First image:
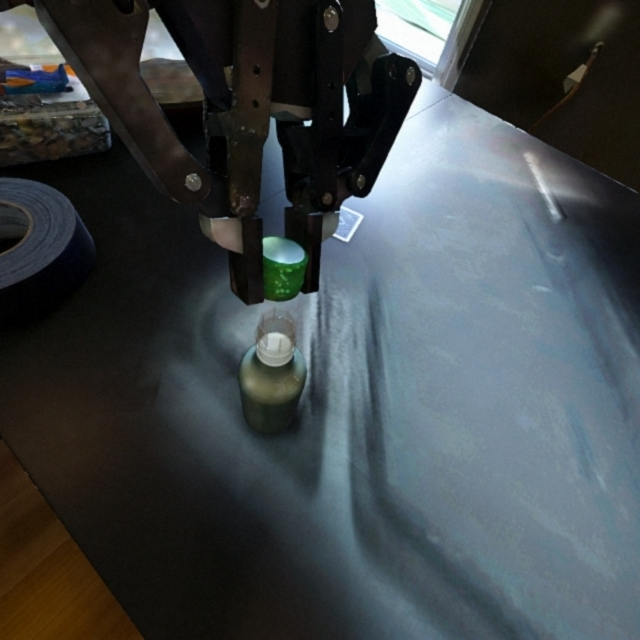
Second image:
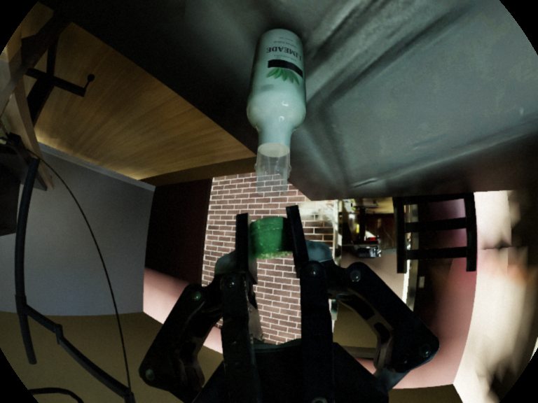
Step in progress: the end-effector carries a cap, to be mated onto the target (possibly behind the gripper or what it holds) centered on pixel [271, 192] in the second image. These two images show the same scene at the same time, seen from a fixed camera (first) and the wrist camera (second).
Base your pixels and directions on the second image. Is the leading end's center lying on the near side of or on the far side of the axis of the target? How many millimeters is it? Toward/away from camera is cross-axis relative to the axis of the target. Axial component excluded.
8.5 mm to the near side
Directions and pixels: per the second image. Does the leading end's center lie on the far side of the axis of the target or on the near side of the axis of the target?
near side
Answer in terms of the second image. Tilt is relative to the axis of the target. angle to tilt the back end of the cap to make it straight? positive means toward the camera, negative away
-12°
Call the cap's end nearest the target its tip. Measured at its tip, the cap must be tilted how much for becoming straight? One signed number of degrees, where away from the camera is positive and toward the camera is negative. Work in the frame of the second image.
-12°
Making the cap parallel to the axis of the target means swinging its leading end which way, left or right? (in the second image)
right
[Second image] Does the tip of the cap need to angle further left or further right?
Further right
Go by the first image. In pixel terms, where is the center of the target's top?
(277, 322)
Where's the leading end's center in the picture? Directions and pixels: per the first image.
(274, 284)
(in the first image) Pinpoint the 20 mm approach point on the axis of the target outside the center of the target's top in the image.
(279, 300)
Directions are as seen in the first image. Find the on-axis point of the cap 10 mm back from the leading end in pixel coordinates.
(277, 267)
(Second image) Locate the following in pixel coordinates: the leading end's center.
(269, 223)
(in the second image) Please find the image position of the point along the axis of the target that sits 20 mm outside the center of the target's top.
(269, 222)
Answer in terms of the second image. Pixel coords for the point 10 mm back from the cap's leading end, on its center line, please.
(271, 239)
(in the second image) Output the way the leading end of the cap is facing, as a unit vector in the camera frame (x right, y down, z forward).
[-0.14, -0.90, 0.41]
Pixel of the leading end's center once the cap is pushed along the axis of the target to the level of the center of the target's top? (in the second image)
(271, 189)
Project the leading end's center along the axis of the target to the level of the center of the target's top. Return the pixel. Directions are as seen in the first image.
(272, 309)
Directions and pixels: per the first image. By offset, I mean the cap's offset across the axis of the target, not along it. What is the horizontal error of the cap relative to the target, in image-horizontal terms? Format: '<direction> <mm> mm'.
left 3.2 mm
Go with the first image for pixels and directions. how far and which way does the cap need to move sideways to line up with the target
3.2 mm right
